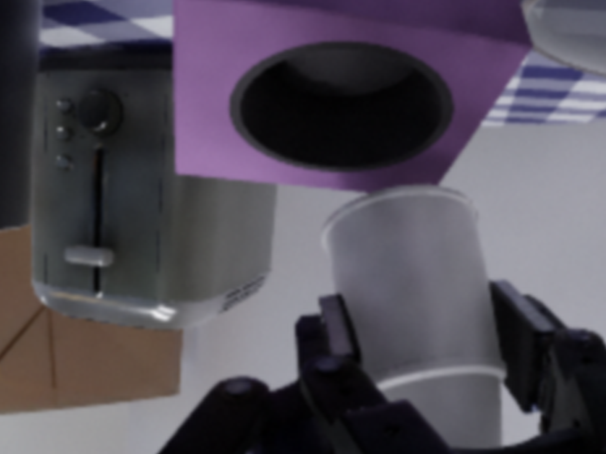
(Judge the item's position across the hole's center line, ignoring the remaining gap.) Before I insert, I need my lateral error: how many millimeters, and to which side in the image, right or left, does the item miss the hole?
14.5 mm, right

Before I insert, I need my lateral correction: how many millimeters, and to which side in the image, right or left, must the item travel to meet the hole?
14.5 mm, left

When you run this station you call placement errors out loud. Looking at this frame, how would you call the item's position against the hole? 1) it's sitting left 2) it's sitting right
2

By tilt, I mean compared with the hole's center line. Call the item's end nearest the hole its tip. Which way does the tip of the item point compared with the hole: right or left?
Left

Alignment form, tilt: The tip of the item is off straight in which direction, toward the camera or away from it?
The tip is off straight by 3.7° away from the camera.

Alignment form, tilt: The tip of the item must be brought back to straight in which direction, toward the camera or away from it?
The tip must be brought back 3.7° toward the camera.

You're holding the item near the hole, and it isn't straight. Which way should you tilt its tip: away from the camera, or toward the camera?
toward

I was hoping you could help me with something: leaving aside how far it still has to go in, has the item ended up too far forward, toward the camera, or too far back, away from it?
back

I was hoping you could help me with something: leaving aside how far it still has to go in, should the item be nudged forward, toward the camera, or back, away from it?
forward
